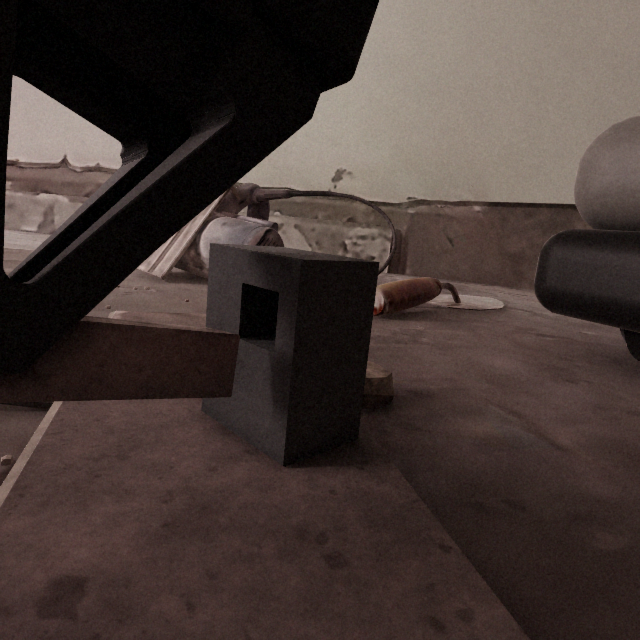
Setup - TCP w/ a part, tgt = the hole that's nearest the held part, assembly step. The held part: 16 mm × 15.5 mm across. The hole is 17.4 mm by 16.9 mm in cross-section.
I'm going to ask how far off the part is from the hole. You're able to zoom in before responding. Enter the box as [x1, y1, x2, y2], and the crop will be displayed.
[0, 200, 360, 560]
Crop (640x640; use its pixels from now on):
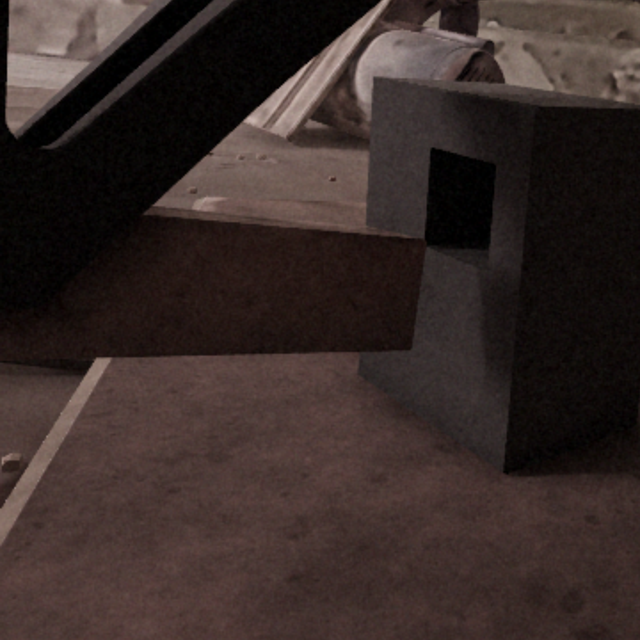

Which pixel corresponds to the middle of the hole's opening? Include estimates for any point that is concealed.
(458, 207)

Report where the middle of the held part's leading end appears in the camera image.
(391, 286)

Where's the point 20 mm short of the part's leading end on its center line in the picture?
(257, 280)

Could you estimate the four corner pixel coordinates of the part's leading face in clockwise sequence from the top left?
(369, 226), (430, 240), (414, 351), (355, 327)

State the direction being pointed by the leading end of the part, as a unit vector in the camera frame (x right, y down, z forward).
[0.71, 0.10, 0.70]

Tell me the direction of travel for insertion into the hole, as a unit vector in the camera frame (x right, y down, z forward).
[0.72, -0.07, 0.69]

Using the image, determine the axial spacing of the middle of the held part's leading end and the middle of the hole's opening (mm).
15.4

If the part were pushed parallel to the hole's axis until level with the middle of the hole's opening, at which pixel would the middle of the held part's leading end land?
(476, 273)

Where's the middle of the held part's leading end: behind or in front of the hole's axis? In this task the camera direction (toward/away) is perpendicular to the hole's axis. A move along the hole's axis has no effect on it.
In front

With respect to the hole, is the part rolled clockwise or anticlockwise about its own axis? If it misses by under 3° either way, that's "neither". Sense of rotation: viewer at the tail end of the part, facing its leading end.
Anticlockwise

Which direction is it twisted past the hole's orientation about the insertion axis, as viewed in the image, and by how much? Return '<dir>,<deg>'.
counterclockwise,6

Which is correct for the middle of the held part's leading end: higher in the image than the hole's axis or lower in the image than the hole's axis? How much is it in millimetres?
10.8 mm lower

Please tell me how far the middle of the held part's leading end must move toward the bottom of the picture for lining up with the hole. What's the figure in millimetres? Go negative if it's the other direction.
-10.8
